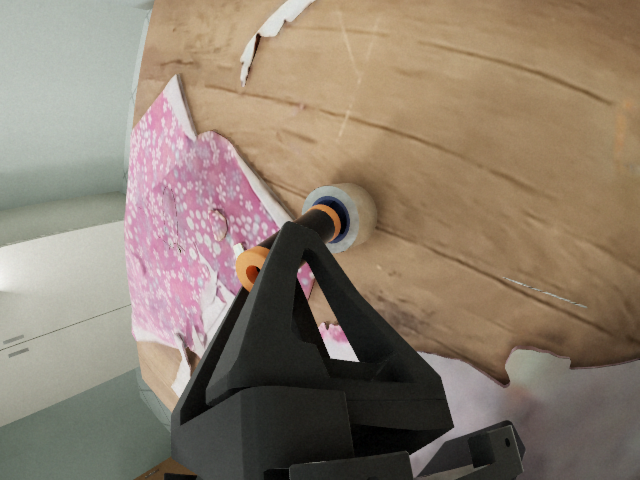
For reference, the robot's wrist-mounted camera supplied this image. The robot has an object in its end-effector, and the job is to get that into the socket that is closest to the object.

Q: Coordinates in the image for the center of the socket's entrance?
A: [328, 219]
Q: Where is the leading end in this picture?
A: [323, 222]
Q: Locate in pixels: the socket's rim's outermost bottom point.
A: [334, 239]
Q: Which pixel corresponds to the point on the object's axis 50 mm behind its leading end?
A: [266, 267]
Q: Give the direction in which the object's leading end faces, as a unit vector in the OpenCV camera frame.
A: [0.43, -0.37, 0.82]
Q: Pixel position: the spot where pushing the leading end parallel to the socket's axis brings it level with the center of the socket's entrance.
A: [326, 221]
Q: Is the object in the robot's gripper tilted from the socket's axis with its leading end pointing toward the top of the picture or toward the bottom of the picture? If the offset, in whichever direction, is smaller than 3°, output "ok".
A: up
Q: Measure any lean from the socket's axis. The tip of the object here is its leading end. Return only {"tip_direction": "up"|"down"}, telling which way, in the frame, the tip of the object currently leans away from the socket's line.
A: {"tip_direction": "up"}
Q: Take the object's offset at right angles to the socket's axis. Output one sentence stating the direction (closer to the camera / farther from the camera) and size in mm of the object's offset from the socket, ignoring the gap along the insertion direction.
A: The object is 1.5 mm farther from the camera.
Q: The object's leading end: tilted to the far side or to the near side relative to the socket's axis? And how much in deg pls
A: far side, 4°
